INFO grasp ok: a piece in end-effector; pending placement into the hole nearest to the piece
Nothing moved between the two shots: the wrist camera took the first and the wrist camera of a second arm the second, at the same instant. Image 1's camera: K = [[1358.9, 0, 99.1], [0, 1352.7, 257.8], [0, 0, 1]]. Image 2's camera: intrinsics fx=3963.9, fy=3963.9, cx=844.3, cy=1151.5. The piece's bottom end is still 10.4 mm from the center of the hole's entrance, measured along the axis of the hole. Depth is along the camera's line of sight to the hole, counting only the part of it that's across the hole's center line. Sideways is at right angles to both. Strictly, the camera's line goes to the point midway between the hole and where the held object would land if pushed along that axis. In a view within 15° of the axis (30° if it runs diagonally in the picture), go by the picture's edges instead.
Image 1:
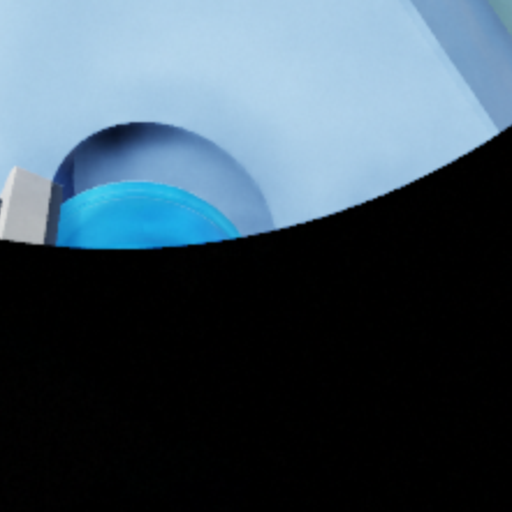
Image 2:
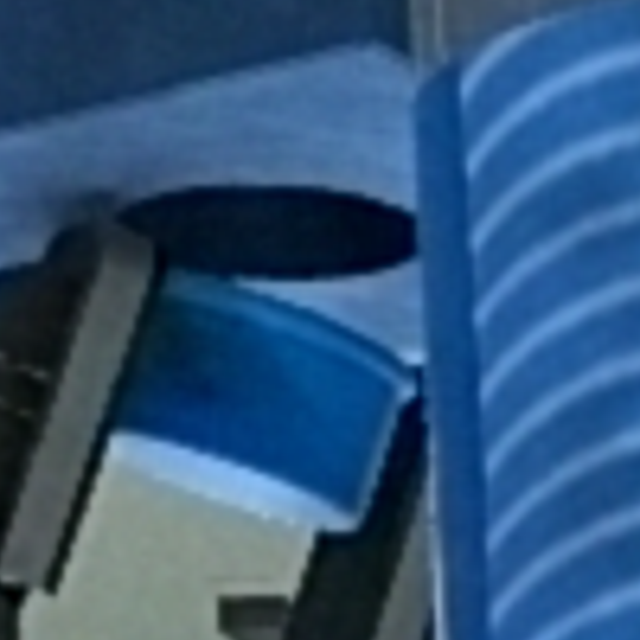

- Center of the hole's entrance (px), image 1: [159, 231]
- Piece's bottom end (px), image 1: [137, 286]
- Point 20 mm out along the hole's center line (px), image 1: [114, 305]
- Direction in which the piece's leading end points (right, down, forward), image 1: [0.02, -0.48, 0.88]
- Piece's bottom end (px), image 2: [272, 323]
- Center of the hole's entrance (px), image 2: [272, 234]
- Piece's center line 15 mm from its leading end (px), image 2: [228, 458]
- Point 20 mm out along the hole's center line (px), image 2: [273, 420]
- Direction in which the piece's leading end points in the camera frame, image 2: [0.30, -0.95, 0.06]
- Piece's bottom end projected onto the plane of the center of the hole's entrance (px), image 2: [272, 225]
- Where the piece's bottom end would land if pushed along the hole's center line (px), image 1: [159, 248]
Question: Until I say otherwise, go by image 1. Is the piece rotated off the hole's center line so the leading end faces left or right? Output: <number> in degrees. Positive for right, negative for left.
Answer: -15
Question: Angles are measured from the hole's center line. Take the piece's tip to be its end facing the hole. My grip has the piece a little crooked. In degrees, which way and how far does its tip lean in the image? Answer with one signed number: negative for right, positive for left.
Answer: 15°
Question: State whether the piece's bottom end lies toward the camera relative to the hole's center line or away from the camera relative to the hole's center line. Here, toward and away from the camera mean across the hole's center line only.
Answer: Away
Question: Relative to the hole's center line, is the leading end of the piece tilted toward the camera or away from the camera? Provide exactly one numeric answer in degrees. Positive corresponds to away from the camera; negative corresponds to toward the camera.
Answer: 11
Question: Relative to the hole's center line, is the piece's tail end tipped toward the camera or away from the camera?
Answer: Toward
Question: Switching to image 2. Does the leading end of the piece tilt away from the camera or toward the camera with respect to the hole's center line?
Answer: Toward
